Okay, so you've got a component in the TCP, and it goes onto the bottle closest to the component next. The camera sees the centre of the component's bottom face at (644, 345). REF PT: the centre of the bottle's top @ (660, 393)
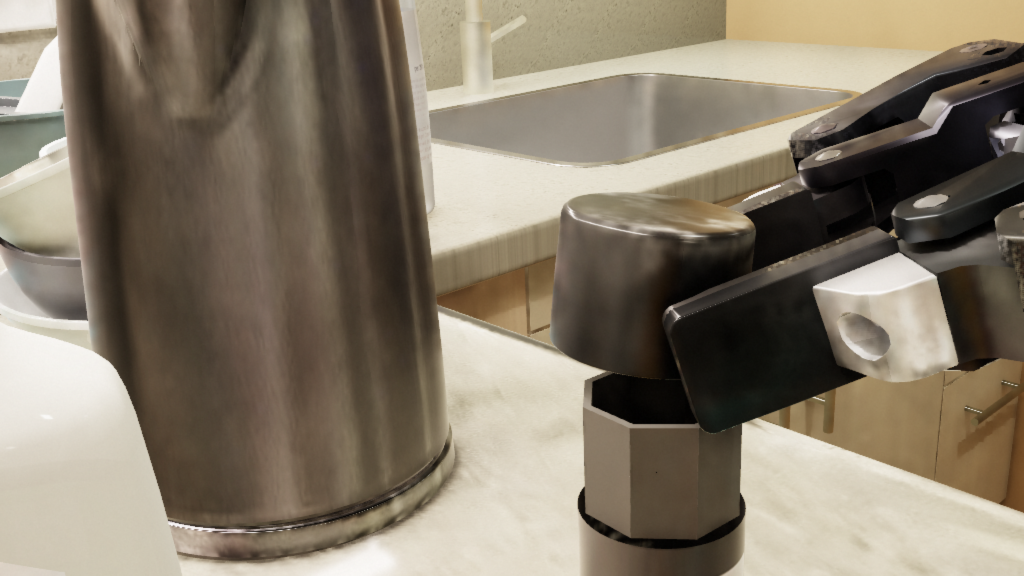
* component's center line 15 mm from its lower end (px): (653, 264)
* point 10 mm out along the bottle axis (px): (661, 339)
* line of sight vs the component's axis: 71 deg
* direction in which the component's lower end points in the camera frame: [-0.08, 0.95, 0.29]
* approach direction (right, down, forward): [0.04, 0.94, 0.33]
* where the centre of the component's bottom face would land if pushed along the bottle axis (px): (644, 378)
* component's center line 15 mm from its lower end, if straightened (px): (643, 265)
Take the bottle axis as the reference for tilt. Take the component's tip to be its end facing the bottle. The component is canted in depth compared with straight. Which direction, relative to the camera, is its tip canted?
Toward the camera
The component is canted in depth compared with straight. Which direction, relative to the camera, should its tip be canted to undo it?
Away from the camera
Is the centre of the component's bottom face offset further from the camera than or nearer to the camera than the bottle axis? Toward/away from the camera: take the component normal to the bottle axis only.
further
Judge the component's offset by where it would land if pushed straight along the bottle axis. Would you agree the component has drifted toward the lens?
No
